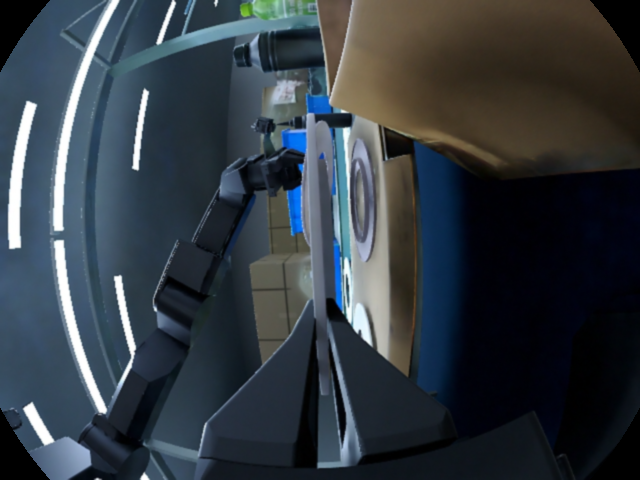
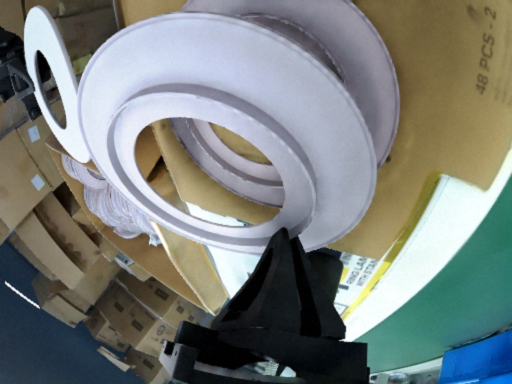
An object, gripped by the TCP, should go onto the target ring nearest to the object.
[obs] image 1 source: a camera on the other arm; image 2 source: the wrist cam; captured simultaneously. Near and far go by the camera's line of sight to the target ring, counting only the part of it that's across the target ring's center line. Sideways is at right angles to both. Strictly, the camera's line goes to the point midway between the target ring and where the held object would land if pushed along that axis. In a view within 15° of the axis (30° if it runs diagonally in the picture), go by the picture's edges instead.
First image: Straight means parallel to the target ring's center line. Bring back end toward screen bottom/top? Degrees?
Toward screen bottom, 8°

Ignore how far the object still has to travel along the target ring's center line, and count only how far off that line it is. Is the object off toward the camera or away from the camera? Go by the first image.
toward the camera

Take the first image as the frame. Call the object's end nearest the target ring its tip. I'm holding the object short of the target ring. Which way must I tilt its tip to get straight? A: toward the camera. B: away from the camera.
B

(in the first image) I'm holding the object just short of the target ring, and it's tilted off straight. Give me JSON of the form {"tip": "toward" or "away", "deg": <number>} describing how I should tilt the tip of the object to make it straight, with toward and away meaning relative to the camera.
{"tip": "away", "deg": 13}

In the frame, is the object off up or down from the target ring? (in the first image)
up

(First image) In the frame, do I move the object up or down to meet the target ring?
down
